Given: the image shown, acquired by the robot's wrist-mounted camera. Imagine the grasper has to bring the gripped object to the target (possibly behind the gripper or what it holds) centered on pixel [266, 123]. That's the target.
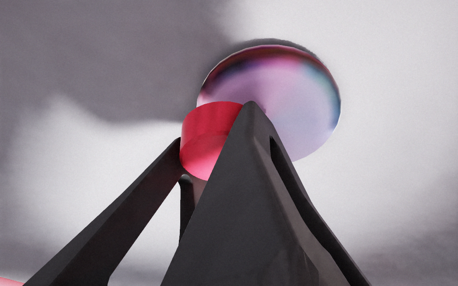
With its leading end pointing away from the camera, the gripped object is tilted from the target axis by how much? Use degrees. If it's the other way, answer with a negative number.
-7
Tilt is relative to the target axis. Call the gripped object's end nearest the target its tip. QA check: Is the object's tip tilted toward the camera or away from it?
The tip is tilted 7° toward the camera.
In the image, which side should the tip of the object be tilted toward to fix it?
Right
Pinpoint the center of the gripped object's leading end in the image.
(222, 130)
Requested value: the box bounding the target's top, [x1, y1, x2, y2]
[200, 63, 336, 167]
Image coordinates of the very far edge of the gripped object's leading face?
(222, 154)
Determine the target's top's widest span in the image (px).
136
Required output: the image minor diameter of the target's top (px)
103
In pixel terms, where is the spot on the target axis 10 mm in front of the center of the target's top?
(266, 141)
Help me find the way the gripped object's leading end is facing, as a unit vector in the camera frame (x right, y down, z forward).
[-0.03, -0.78, 0.62]
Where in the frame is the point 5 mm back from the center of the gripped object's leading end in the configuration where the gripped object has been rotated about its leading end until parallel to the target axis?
(221, 139)
